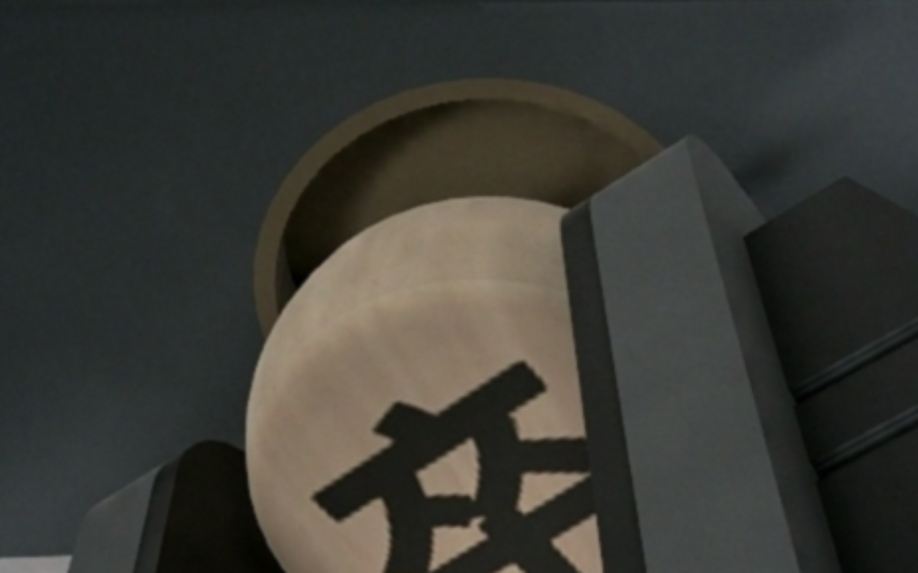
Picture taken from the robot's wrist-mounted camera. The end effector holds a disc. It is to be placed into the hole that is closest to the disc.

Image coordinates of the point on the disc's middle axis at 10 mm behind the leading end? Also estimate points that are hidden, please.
[485, 493]
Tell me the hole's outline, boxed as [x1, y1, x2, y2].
[274, 98, 695, 459]
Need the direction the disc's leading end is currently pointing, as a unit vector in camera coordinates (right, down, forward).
[0.02, -0.53, 0.85]
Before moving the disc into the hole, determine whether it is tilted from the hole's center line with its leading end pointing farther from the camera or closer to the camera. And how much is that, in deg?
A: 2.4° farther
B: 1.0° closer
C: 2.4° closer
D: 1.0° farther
A
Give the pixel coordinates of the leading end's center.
[496, 381]
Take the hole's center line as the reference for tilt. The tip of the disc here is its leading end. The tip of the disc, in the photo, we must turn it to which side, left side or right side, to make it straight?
left
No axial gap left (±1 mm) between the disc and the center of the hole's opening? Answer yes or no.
No
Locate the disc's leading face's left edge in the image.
[281, 384]
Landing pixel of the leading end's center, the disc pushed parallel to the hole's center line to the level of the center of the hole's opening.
[490, 280]
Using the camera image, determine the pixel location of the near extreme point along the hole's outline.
[476, 98]
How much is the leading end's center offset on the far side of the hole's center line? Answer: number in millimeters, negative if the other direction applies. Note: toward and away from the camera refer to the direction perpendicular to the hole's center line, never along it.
-0.9
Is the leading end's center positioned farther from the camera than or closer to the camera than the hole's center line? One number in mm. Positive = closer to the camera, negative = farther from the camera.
0.9
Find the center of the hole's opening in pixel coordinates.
[488, 292]
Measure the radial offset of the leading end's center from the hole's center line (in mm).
0.9 mm
